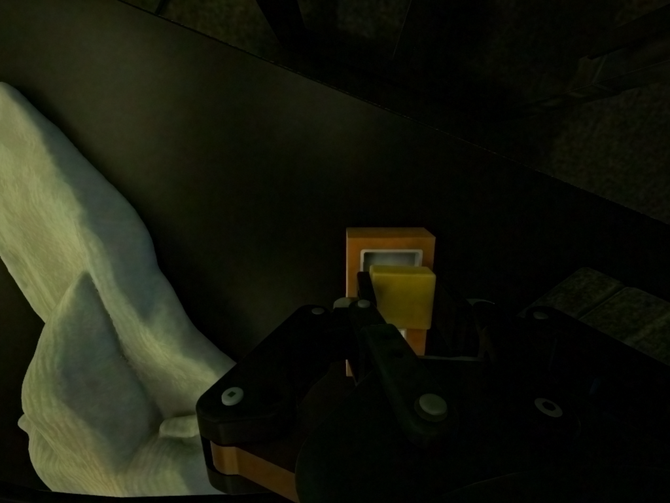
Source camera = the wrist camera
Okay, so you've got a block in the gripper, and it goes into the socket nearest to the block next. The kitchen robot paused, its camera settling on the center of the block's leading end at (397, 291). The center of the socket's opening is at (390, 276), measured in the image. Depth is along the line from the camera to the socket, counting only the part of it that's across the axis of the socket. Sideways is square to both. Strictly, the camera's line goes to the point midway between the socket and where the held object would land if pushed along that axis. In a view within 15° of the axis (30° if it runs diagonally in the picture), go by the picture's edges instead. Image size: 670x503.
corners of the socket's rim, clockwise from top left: (363, 252), (419, 252), (415, 299), (362, 299)
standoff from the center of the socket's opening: 18 mm
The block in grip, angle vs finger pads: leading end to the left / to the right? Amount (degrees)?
0°
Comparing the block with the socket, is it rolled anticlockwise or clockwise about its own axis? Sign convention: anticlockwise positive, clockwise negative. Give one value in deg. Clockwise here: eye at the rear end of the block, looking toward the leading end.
-2
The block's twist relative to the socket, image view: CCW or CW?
CW
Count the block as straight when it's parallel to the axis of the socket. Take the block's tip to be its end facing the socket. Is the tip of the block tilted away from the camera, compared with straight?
Yes
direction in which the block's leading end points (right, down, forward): [0.02, -0.22, 0.97]
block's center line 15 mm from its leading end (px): (402, 301)
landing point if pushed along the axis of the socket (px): (391, 279)
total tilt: 4°
